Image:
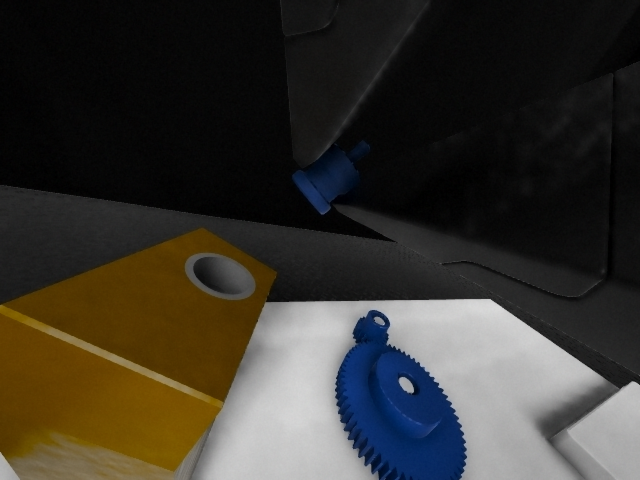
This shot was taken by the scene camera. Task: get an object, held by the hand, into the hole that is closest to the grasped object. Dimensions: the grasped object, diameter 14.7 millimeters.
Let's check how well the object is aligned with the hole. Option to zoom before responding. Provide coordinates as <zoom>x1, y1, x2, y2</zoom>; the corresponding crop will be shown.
<zoom>50, 30, 430, 410</zoom>
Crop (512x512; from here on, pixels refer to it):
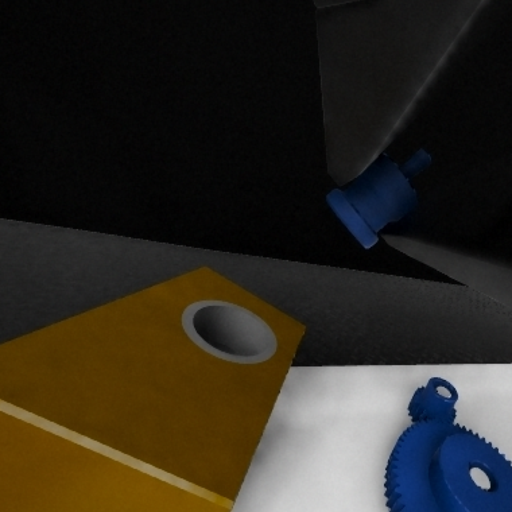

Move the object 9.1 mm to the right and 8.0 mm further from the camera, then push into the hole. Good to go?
Not yet. That move goes the wrong way. Tilt the object's back end 15 degrees to the left, pivoting on its leading end. Move the object 9.1 mm to the left and 8.0 mm further from the camera. Then slide it straight in.

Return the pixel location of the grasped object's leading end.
(346,224)

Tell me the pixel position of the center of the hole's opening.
(234,329)

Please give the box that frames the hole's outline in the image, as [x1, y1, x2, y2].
[192, 305, 269, 356]

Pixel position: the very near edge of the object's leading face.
(347,228)

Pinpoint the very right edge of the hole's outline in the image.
(267,346)

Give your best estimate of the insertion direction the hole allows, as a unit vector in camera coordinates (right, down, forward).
[-0.57, 0.80, 0.20]

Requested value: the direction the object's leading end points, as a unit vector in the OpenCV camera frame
[-0.77, 0.62, 0.15]

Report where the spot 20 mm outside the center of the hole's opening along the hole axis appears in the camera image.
(270,270)

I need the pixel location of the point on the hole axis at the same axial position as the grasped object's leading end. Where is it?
(314,199)

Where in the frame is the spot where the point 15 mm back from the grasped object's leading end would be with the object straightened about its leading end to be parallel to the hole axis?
(386,165)

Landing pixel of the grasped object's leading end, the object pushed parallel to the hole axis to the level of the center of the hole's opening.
(255,361)

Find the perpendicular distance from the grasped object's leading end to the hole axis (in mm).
12.1 mm
